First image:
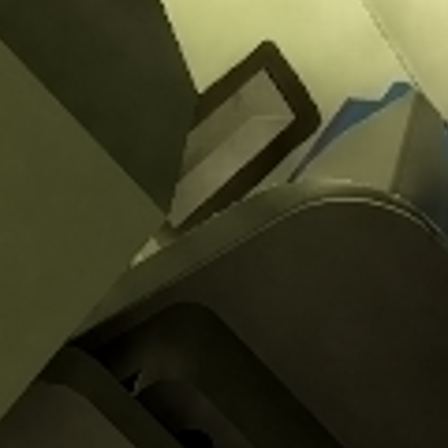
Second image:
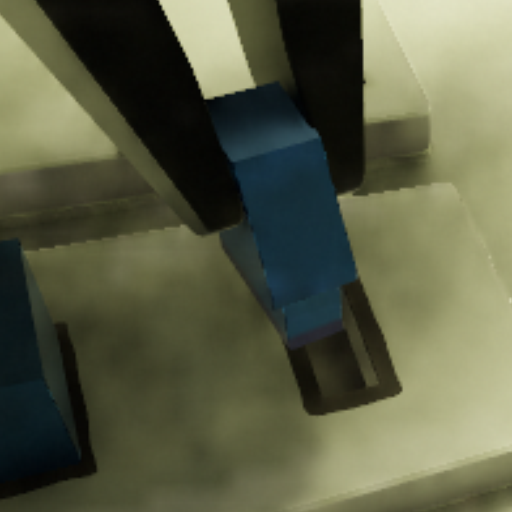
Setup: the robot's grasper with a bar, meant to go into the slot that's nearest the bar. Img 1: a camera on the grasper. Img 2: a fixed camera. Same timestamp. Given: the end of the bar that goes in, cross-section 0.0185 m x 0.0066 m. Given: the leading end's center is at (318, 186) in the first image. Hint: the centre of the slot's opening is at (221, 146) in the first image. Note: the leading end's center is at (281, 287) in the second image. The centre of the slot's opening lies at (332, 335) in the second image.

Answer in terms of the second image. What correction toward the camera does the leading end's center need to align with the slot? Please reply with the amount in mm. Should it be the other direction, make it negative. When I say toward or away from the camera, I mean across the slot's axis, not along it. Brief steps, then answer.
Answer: The second image: leading end at (281, 287), slot at (332, 335)
The first image: leading end at (318, 186), slot at (221, 146)
Let g be the gap along the axis, d the offset away from the second image's camera, and s the offset to the right in the second image
s ≈ -5.3 mm
In the second image it looks 6.2 mm out along the axis: 0.63 g + 0.78 d + 0.02 s = 6.2
In the first image it looks 10.5 mm out along the axis: 0.48 g - 0.73 d - 0.5 s = 10.5
Solving: g = 12.9 mm, d = -2.3 mm
=> -2.3
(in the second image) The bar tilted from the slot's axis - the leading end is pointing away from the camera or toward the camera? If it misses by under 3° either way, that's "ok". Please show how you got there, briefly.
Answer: Leading end at (281, 287)
20 mm back along its center line: (262, 163)
If it were straight, that would be at (263, 163)
The difference has a component of 0.2 px toward the camera
At about 6.43 px/mm, that's 0.2 / 6.43 = 0.0 mm
Its rear end leans asin(0.0 / 20) = 0° that way
=> ok
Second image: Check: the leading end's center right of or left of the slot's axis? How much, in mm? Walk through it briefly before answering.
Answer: Leading end at (281, 287), slot at (332, 335)
Gap along the axis ≈ 13.0 mm
Pushed straight in, it lands at (291, 353)
Its miss has a component of 42.7 px left
Scale that way ≈ 8.11 px/mm
Offset = 42.7 / 8.11 = 5.3 mm
=> left, 5.3 mm
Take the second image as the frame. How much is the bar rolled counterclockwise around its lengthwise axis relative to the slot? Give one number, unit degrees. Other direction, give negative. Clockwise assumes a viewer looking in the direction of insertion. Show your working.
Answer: Across its leading end, its midline runs from (254, 297) to (307, 278)
Matched to the slot, that would run from (252, 293) to (309, 281)
So it's rolled about 12° counterclockwise
=> 12
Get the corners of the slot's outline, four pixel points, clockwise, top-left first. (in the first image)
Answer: (139, 176), (265, 65), (300, 119), (176, 232)
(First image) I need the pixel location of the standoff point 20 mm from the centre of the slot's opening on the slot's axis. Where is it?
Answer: (315, 156)
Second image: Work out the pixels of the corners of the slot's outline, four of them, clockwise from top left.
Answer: (284, 288), (340, 277), (381, 383), (322, 398)
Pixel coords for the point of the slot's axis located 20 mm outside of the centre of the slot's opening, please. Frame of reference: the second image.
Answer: (321, 229)
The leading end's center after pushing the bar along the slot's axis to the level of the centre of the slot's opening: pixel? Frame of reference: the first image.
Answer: (257, 178)
